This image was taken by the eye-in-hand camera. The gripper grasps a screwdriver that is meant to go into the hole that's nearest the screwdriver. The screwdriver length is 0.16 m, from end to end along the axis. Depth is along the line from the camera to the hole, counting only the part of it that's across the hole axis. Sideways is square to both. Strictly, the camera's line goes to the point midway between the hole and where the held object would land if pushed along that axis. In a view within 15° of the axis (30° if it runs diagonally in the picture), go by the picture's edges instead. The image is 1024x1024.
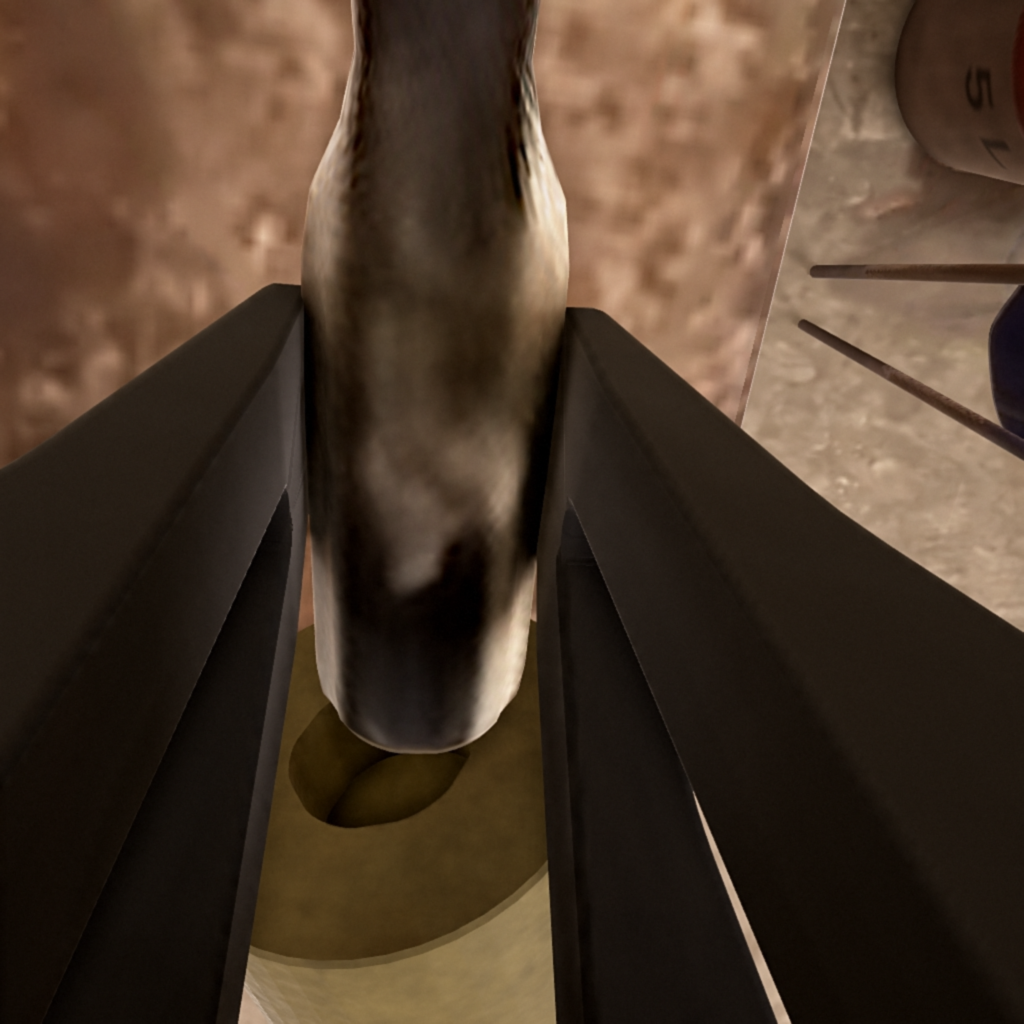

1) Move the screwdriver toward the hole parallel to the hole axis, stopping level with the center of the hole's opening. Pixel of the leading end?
(449, 788)
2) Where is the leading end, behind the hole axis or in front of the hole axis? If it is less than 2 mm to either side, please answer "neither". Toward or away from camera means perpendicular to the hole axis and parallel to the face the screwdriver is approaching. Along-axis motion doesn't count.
in front
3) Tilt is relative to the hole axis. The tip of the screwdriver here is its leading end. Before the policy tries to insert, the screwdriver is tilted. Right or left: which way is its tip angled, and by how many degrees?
Left, 14 degrees
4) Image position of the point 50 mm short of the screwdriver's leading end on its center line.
(434, 124)
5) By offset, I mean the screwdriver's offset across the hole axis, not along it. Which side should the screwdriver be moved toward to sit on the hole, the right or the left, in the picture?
left
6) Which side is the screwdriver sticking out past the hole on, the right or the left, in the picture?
right
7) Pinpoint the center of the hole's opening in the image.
(381, 746)
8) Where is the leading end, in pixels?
(420, 701)
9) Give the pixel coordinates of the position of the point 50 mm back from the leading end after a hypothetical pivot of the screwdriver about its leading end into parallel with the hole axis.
(232, 146)
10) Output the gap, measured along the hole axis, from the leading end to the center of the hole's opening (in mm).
13 mm
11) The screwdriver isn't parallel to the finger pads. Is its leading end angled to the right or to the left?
right
